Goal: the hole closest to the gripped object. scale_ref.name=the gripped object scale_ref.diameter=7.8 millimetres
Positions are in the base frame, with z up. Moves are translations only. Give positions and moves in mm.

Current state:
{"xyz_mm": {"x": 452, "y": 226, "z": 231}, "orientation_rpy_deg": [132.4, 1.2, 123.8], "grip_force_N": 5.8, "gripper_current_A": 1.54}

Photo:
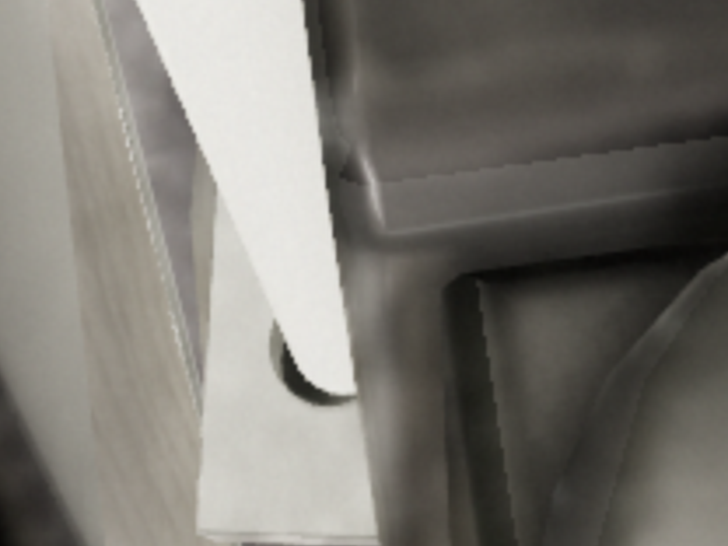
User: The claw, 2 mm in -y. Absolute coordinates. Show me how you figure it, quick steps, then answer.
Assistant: Now at {"x": 452, "y": 226, "z": 231}
Move by {"x": 0, "y": -2, "z": 0}
x: 452 + 0 = 452
y: 226 - 2 = 224
z: 231 + 0 = 231
=> {"x": 452, "y": 224, "z": 231}
